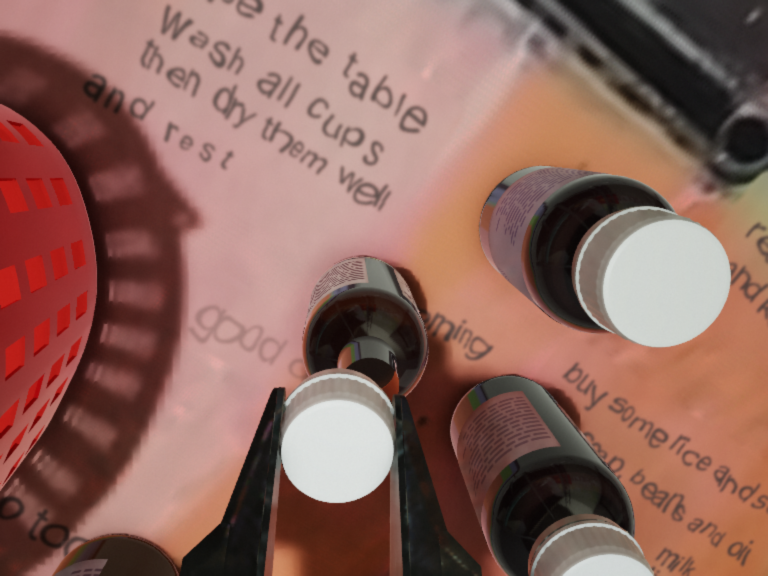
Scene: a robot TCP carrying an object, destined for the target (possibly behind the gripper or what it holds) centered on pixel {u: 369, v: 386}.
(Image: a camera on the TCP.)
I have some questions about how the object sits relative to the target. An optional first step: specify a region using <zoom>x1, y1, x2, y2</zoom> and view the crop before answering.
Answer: <zoom>240, 280, 440, 480</zoom>
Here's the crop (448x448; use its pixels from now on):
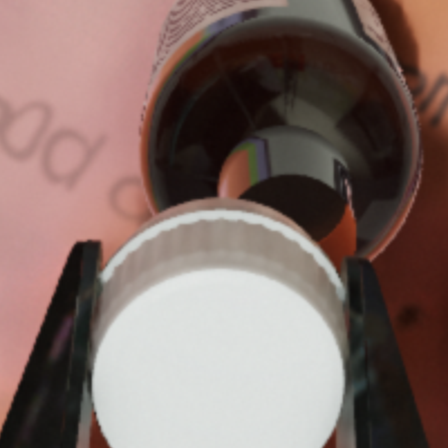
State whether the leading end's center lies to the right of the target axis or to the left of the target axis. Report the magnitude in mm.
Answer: Left, 7.1 mm
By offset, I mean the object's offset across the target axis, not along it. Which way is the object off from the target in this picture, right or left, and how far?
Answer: Left, 7.1 mm
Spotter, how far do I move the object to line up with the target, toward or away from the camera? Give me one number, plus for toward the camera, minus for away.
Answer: -3.5 mm
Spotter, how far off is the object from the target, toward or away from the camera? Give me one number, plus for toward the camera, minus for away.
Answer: +3.5 mm
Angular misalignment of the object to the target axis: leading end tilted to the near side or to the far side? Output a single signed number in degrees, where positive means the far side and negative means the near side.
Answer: -1
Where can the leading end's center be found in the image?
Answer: (219, 307)
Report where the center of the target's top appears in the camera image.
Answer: (289, 238)
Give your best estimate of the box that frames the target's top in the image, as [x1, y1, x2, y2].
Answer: [222, 174, 356, 300]
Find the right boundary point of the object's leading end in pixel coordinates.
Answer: (338, 301)
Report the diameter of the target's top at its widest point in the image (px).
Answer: 134 px
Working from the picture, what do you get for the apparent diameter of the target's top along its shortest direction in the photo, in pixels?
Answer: 125 px
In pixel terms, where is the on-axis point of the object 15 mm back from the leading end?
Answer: (218, 386)
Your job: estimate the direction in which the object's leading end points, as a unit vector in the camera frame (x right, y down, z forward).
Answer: [-0.06, -0.23, 0.97]
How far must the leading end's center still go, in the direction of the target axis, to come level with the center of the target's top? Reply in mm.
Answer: 25.2 mm
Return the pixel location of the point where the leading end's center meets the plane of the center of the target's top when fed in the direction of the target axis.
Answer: (221, 210)
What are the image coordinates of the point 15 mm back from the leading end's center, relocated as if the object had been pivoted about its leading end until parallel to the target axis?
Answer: (217, 384)
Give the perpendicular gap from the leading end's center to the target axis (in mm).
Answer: 7.9 mm
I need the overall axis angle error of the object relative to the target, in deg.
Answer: 1°
